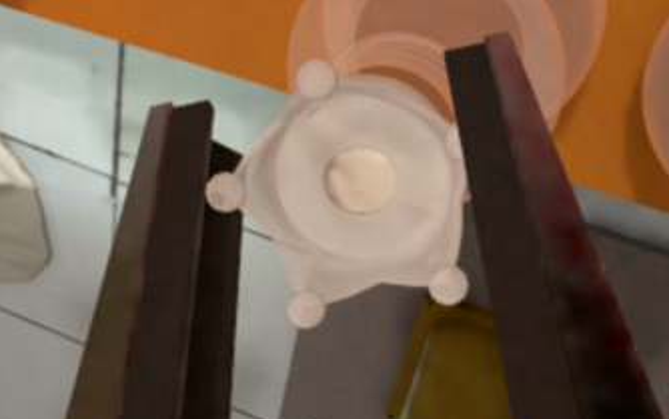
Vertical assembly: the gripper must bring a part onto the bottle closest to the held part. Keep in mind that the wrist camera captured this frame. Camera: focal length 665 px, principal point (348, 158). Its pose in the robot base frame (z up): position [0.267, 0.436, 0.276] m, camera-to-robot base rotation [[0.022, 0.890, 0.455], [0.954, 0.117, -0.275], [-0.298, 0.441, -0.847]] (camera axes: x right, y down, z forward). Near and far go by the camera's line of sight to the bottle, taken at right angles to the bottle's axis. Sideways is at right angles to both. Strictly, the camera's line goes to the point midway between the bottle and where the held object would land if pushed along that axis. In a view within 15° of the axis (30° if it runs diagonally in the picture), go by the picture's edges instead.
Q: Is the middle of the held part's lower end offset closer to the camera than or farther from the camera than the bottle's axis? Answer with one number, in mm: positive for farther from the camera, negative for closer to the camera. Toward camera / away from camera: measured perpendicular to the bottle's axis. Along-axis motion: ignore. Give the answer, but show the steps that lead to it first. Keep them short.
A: Leading end at (367, 159), bottle at (385, 134)
Gap along the axis ≈ 6.1 mm
Pushed straight on, it lands at (374, 147)
Its miss has a component of 17.3 px farther from the camera
Scale that way ≈ 3.78 px/mm
Offset = 17.3 / 3.78 = 4.6 mm
Final answer: 4.6
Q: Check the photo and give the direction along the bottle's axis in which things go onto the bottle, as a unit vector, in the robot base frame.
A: [0.00, 0.00, -1.00]
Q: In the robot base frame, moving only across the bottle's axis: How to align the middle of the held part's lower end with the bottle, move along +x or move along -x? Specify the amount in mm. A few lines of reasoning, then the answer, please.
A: Move right ≈ 0.7 mm, along [0.47, 0.88, 0.00]
Move farther from the camera ≈ -4.6 mm, along [0.88, -0.47, 0.00]
x: 0.7 × 0.47 + -4.6 × 0.88 = -3.7 mm
Final answer: -x, 3.7 mm
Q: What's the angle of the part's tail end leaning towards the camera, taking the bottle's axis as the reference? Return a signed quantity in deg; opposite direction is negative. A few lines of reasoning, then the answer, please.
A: Leading end at (367, 159)
30 mm back along its center line: (350, 207)
If it were straight, that would be at (322, 230)
The difference has a component of 30.5 px closer to the camera
At about 4.34 px/mm, that's 30.5 / 4.34 = 7.0 mm
Its tail end leans asin(7.0 / 30) = 13° that way, so its leading end points farther from the camera
Final answer: 13
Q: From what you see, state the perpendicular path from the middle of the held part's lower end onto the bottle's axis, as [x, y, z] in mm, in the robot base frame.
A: [-3.7, 2.8, 0.0]
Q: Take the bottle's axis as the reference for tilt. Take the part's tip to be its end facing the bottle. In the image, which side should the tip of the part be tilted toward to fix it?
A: Right
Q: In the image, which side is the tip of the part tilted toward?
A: Left
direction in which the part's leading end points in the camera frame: [0.13, -0.29, 0.95]
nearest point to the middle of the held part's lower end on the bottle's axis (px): (378, 146)
